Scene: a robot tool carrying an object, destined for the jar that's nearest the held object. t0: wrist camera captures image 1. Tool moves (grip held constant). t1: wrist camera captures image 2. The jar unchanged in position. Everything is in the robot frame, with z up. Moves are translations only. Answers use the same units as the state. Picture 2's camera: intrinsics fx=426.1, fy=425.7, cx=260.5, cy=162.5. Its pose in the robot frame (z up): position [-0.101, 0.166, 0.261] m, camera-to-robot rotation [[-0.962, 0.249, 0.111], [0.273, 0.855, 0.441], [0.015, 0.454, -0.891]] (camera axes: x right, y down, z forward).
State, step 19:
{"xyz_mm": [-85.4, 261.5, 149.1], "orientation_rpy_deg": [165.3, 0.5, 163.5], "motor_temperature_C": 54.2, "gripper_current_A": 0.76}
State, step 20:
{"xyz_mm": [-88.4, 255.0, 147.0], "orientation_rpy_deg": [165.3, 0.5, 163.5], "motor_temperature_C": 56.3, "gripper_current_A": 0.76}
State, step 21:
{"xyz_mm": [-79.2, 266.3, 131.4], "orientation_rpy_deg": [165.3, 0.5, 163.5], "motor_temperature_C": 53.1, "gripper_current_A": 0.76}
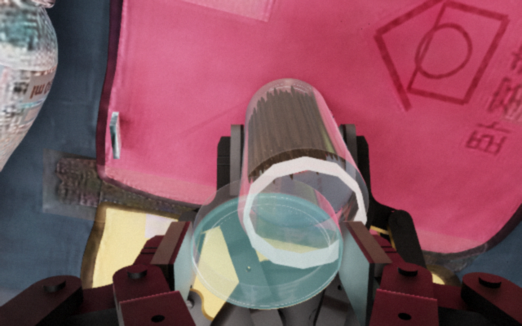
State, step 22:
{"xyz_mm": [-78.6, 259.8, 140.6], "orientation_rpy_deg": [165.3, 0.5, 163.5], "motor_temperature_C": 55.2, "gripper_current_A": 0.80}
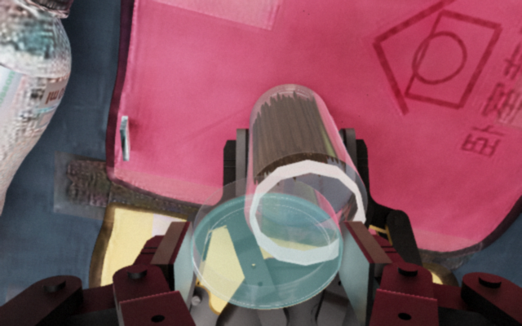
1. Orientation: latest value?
[165.3, 0.5, 163.5]

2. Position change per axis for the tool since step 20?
[9.8, 4.8, -6.4]
